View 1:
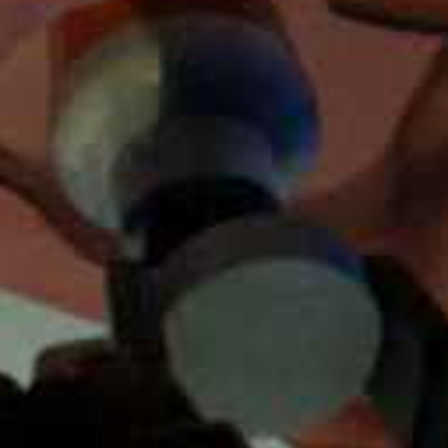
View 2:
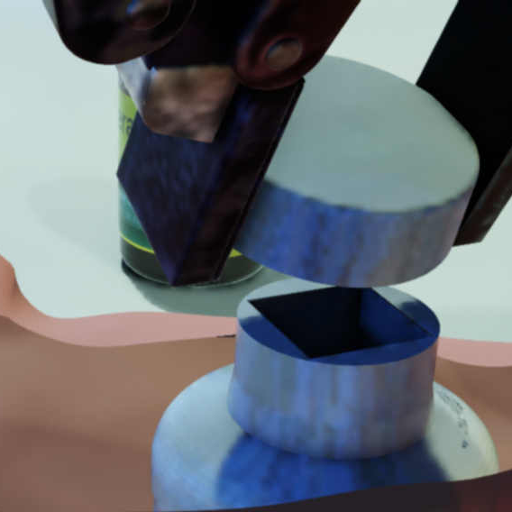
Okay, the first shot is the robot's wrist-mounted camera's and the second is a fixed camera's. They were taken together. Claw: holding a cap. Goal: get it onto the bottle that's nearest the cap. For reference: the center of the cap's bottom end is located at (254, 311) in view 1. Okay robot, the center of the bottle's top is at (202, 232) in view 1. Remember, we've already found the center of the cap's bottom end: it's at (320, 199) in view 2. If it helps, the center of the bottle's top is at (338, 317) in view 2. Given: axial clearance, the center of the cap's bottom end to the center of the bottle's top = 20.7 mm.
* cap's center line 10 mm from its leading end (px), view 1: (265, 348)
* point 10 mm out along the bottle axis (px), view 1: (209, 273)
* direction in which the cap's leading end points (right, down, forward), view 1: [0.01, -0.48, 0.88]
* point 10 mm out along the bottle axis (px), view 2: (343, 257)
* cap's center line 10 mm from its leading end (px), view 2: (338, 139)
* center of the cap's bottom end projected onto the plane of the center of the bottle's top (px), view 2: (310, 330)
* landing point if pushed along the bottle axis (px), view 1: (236, 223)
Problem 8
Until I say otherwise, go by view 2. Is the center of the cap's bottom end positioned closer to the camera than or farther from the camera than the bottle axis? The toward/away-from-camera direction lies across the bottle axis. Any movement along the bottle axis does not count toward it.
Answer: closer
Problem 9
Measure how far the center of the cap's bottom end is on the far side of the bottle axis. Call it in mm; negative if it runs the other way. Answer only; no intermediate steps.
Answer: -5.2
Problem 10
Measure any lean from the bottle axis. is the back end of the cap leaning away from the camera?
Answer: no
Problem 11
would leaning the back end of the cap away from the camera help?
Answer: yes
